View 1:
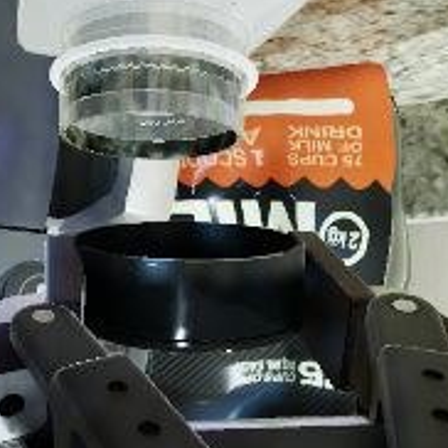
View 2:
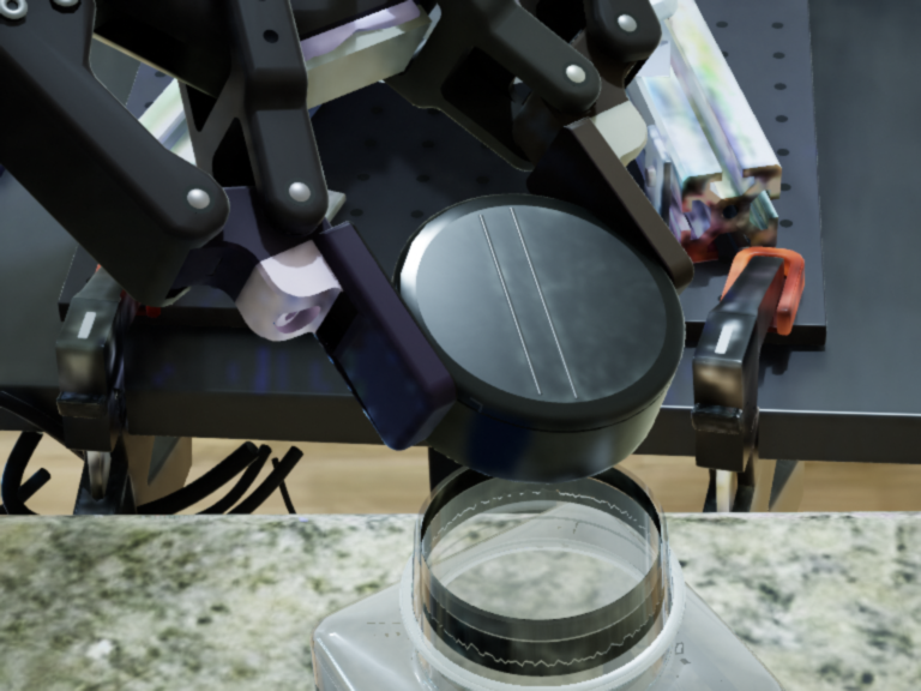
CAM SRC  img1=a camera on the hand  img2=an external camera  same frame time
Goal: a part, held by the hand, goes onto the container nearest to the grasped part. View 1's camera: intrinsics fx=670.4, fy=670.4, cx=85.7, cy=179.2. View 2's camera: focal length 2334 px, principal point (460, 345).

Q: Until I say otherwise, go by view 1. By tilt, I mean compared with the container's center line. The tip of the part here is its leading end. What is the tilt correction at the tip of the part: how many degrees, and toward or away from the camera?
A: 17.4° away from the camera

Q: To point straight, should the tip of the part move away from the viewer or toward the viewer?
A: away

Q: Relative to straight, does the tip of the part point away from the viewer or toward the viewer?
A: toward

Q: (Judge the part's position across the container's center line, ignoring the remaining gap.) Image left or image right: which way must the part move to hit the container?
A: Image left

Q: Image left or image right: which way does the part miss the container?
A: Image right

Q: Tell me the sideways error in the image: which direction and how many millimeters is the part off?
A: Right, 9.5 mm

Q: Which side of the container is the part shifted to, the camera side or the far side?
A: The camera side, 12.6 mm.

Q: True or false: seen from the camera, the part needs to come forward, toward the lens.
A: False

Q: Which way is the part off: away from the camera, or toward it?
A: toward
